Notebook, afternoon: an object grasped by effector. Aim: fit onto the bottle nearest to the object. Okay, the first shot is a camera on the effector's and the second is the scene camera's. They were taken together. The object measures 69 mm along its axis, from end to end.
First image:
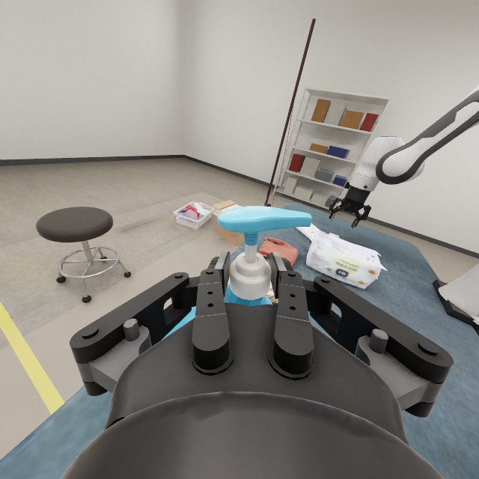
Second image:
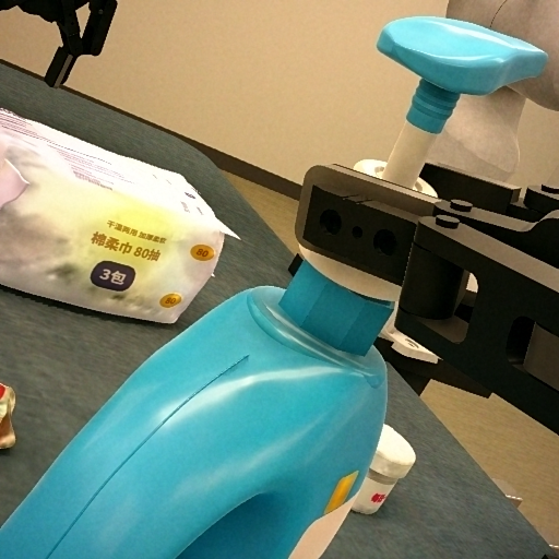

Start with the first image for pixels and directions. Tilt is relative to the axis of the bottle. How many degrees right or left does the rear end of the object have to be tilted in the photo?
11° right.
